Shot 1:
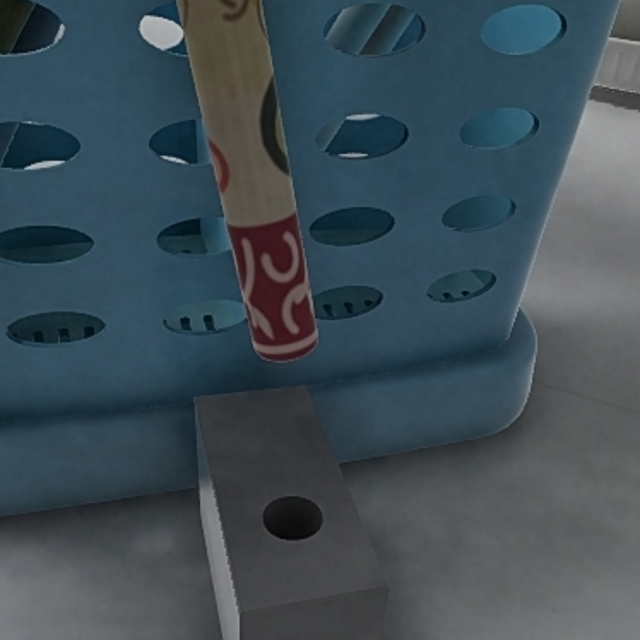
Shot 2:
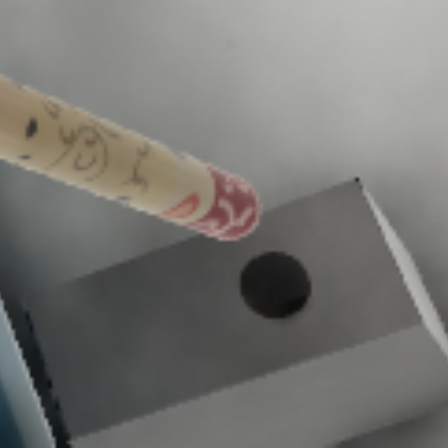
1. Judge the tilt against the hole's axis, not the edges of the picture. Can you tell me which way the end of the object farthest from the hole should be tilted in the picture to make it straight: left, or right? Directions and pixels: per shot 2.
Right
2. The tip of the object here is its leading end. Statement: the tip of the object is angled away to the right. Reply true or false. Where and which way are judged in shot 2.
true
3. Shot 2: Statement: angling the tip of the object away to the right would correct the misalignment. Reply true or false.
false
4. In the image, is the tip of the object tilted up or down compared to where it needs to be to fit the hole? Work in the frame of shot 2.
up
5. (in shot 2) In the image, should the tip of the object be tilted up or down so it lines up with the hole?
down
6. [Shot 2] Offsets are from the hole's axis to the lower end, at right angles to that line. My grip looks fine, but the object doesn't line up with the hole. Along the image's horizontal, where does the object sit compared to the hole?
To the right of it.
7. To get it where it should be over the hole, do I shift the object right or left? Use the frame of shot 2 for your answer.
left
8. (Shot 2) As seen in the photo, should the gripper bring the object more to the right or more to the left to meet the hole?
It should bring it more to the left.
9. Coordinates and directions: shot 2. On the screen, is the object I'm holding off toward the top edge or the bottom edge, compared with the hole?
bottom
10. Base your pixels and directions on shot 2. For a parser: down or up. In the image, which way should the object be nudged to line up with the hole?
up
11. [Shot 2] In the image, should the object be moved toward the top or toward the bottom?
Top
